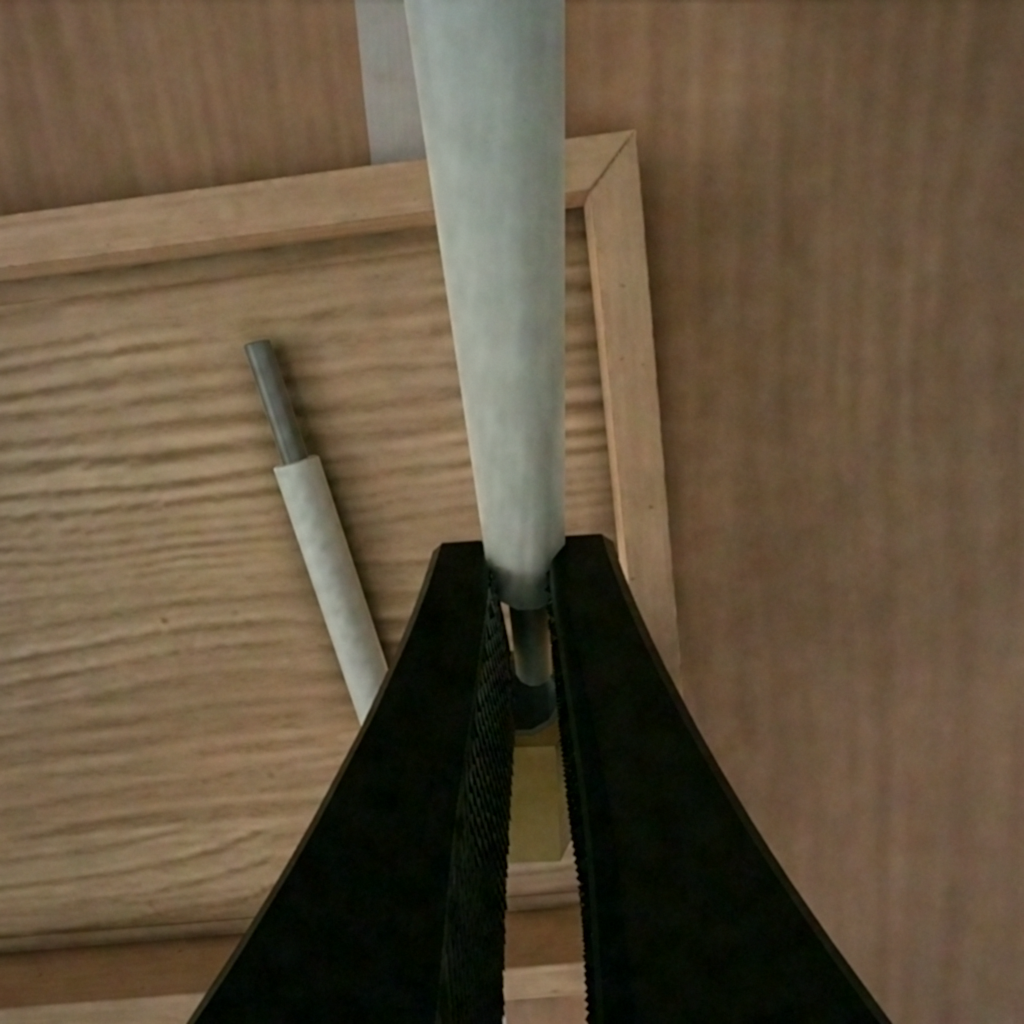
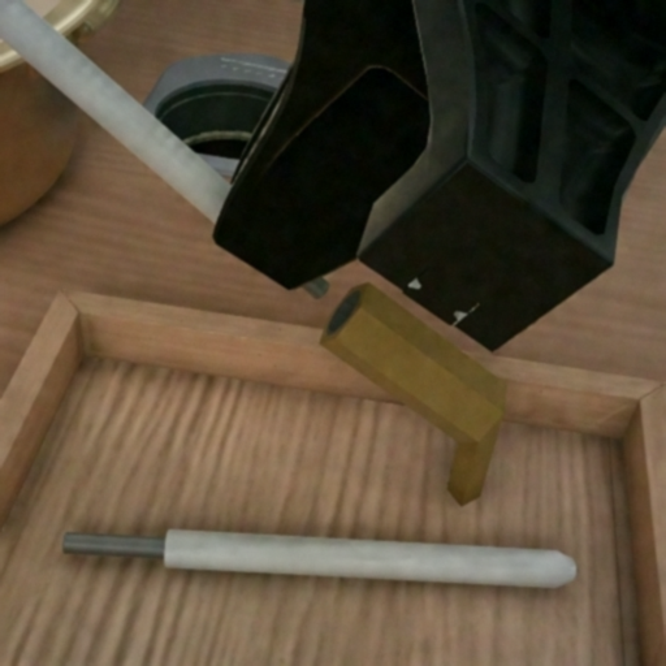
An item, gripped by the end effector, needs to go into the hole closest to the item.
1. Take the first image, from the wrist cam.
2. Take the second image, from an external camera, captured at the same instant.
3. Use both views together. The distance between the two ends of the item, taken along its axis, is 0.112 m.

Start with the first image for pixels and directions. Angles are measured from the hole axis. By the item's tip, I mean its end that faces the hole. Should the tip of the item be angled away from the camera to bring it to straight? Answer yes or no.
no

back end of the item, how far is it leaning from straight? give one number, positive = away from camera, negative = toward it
-6°

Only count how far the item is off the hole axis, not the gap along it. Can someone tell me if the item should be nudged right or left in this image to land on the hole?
It should be nudged left.

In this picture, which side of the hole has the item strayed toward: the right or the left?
It has strayed toward the right.
